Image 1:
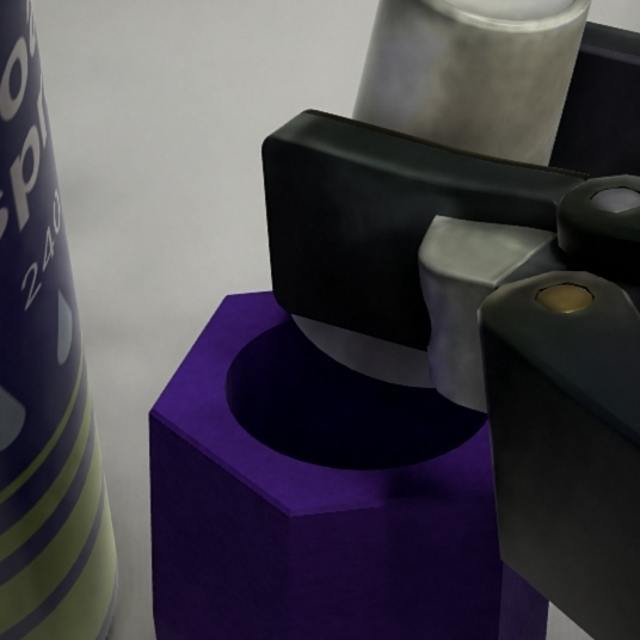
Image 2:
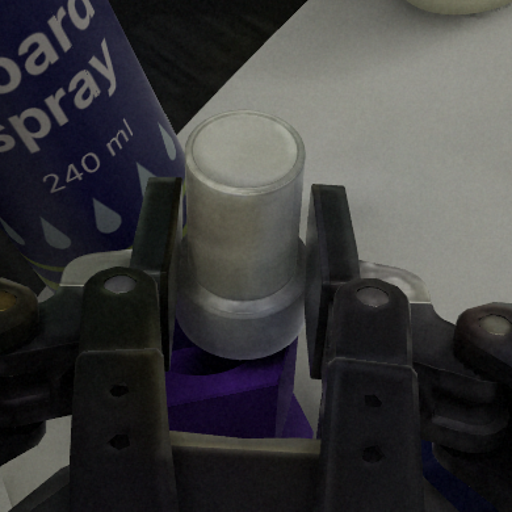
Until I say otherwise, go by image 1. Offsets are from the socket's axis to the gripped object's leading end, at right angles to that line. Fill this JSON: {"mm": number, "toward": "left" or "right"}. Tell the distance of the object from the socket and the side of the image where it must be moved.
{"mm": 5, "toward": "left"}

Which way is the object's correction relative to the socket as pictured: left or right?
Left

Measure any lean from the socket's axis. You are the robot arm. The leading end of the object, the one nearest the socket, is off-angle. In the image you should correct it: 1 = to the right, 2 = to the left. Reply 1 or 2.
1

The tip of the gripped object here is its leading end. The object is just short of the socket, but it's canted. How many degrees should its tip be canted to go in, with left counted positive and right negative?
-8.9°

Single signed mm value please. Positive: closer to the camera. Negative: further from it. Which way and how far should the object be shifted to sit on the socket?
8

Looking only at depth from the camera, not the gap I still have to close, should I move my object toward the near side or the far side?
Toward the near side.

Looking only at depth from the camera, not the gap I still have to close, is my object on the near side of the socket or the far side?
It's on the far side.

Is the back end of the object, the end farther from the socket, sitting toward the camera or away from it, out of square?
Toward the camera

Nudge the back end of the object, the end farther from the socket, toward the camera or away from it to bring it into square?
Away from it

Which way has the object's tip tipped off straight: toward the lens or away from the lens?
Away from the lens, by 6.0°.
